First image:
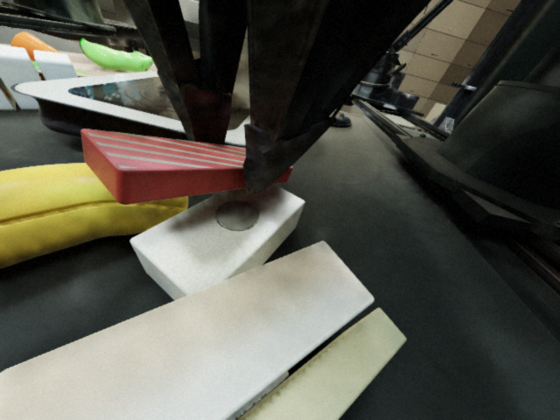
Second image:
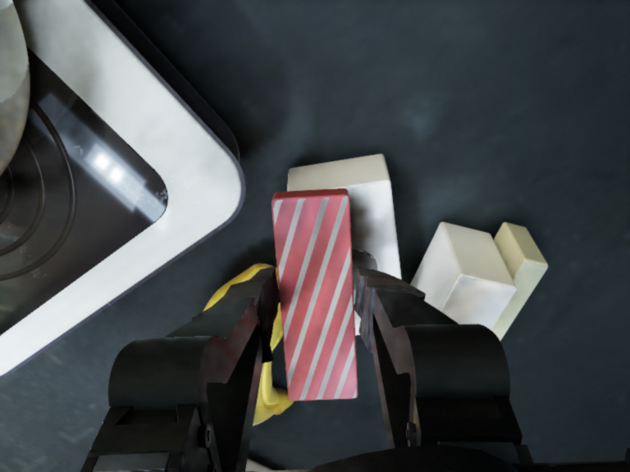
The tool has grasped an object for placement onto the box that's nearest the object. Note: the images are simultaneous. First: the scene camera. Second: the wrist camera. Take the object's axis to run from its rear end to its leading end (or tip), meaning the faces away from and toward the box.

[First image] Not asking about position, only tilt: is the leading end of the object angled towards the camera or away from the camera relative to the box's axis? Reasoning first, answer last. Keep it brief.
Leading end at x=219, y=175
10 mm back along its center line: x=224, y=152
If it were straight, that would be at x=219, y=153
The difference has a component of 2.0 px away from the camera
At about 1.15 px/mm, that's 2.0 / 1.15 = 1.7 mm
Its rear end leans asin(1.7 / 10) = 10° that way, so its leading end points towards the camera
So: Towards
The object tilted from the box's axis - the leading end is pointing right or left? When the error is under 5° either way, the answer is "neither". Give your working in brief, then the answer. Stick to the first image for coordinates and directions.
Leading end at x=219, y=175
10 mm back along its center line: x=224, y=152
If it were straight, that would be at x=219, y=153
The difference has a component of 5.4 px right
At about 2.68 px/mm, that's 5.4 / 2.68 = 2.0 mm
Its rear end leans asin(2.0 / 10) = 12° that way, so its leading end points left
So: Left
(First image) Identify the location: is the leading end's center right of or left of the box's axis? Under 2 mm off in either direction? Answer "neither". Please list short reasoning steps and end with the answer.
Leading end at x=219, y=175, box at x=238, y=213
Gap along the axis ≈ 12.5 mm
Pushed straight on, it lands at x=219, y=198
Its miss has a component of 18.5 px left
Scale that way ≈ 2.29 px/mm
Offset = 18.5 / 2.29 = 8.1 mm
So: Left
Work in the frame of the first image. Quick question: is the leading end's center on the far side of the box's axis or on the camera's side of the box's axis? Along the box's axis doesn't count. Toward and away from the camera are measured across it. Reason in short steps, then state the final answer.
The first image: leading end at x=219, y=175, box at x=238, y=213
The second image: leading end at x=317, y=293, box at x=352, y=270
Let g be the gap along the axis, d the offset away from the first image's camera, and s the offset to the right in the first image
s ≈ -8.1 mm
In the first image it looks 15.8 mm out along the axis: 0.73 g + 0.69 d + 0.05 s = 15.8
In the second image it looks 6.8 mm out along the axis: 0.61 g - 0.54 d - 0.58 s = 6.8
Solving: g = 12.5 mm, d = 10.2 mm
So: Far side
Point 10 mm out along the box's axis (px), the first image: x=239, y=195
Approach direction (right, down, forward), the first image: [-0.20, 0.74, 0.64]
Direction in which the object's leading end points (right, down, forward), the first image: [-0.36, 0.83, 0.44]
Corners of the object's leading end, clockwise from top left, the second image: x=273, y=191, x=348, y=187, x=356, y=384, x=290, y=387
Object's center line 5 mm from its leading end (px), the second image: x=317, y=299
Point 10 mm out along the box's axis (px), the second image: x=354, y=287
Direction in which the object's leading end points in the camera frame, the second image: [0.02, -0.31, 0.95]
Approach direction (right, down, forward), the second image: [0.00, -0.56, 0.83]
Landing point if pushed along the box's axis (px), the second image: x=317, y=271
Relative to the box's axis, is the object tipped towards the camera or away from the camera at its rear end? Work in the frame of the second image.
Towards
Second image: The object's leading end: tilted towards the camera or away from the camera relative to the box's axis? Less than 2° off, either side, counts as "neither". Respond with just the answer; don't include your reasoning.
Away
